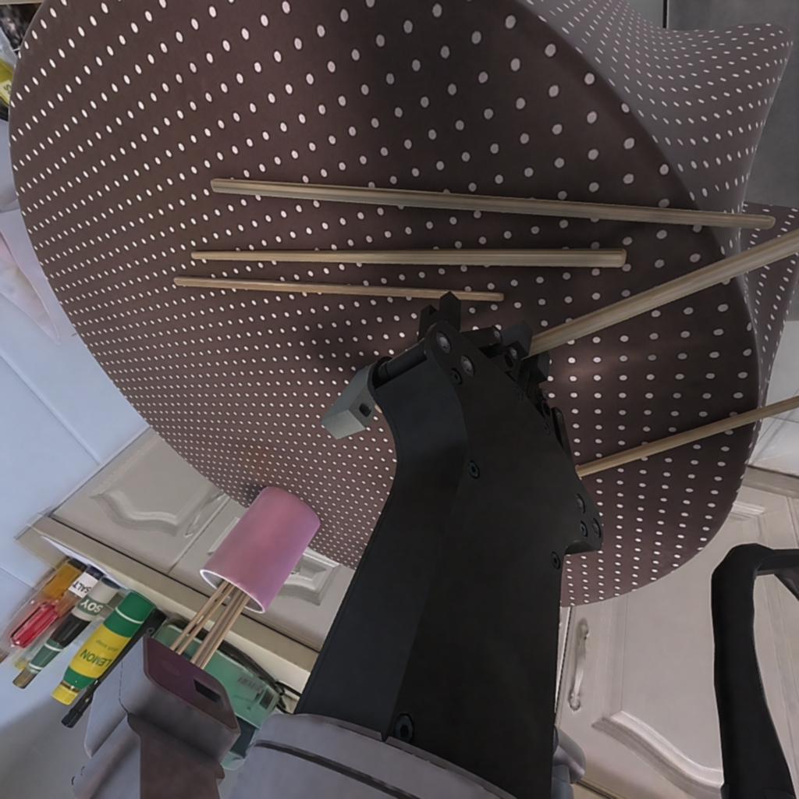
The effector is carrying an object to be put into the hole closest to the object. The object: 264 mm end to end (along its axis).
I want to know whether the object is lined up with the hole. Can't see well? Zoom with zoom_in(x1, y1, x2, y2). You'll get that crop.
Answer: zoom_in(310, 380, 410, 480)
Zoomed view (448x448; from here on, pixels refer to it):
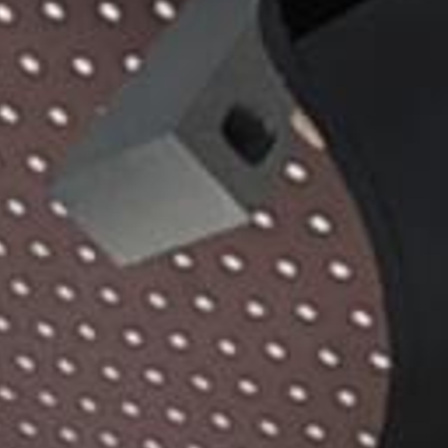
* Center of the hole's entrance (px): (249, 131)
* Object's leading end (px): (309, 121)
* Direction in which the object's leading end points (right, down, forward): [-0.63, 0.25, 0.73]
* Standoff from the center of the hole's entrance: 13.9 mm
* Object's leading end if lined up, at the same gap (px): (315, 105)
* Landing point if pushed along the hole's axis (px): (243, 147)
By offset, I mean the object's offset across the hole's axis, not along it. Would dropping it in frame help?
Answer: No
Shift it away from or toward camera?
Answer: Away
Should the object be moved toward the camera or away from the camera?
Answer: away from the camera
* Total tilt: 4°
